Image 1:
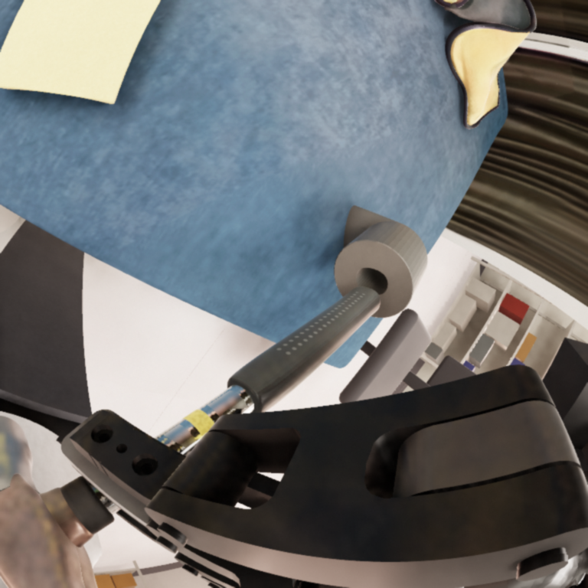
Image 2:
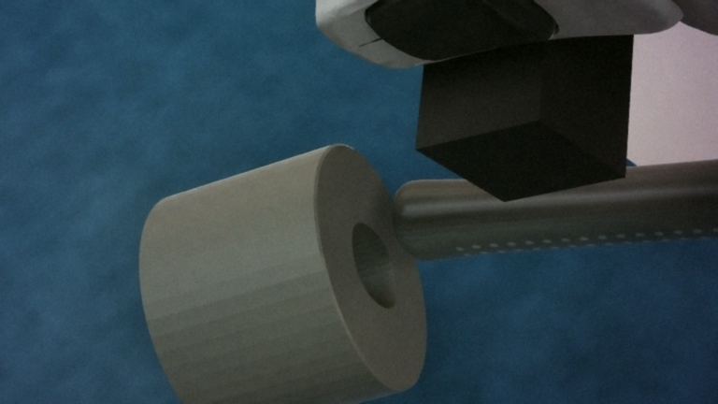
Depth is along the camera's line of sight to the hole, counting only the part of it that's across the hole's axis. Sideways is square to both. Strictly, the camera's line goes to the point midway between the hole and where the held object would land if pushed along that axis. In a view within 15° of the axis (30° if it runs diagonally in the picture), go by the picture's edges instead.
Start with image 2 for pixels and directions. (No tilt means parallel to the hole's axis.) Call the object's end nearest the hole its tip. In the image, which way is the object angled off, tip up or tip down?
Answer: Tip up

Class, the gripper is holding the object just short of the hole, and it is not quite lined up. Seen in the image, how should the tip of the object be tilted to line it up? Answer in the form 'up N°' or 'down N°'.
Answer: down 11°

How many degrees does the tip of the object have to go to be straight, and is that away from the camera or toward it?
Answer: 6°, toward the camera

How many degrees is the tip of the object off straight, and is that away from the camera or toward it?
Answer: 6°, away from the camera

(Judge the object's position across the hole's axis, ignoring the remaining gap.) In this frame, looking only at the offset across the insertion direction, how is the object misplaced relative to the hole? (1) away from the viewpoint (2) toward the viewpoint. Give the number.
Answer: 1

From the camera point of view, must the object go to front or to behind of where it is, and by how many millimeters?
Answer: To front, 2.4 mm

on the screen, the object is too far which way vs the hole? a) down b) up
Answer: b

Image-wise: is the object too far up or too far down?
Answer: Too far up
